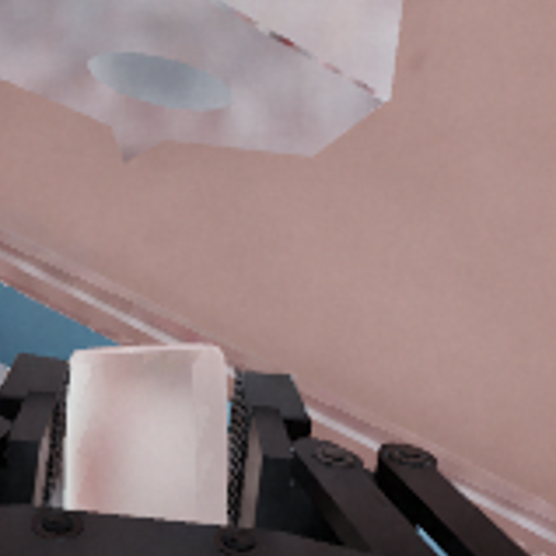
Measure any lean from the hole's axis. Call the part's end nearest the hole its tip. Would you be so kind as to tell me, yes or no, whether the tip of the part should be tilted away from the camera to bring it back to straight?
Yes
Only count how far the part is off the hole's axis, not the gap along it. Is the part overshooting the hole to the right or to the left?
right
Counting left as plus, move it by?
8 mm
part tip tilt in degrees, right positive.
-14
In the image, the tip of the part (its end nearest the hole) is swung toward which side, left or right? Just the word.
left
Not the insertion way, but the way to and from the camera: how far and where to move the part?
6 mm closer to the camera
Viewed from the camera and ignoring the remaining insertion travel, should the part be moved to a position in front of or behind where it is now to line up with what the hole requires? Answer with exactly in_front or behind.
in_front
